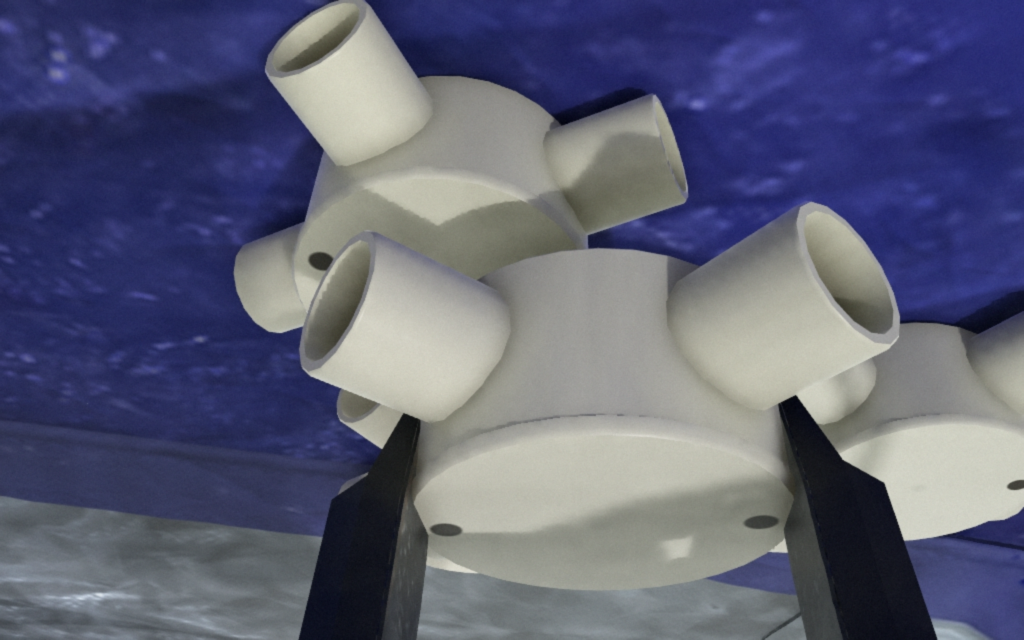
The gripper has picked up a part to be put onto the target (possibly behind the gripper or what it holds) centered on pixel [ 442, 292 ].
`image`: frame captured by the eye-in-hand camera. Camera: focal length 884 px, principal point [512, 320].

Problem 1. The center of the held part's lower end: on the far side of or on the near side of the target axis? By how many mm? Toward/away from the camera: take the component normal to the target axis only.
10.2 mm to the near side

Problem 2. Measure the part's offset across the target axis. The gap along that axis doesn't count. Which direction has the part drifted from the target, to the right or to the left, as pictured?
It has drifted to the right.

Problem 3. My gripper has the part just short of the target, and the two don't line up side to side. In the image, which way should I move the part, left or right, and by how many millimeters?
Left, 31.9 mm

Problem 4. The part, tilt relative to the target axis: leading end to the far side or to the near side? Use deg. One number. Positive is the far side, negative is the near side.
-5
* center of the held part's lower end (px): [594, 351]
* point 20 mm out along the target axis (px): [435, 363]
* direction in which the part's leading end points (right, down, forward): [0.03, -0.81, 0.59]
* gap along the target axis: 23.6 mm
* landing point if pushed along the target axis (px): [590, 264]
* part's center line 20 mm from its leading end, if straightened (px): [598, 437]
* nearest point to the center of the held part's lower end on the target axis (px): [433, 377]
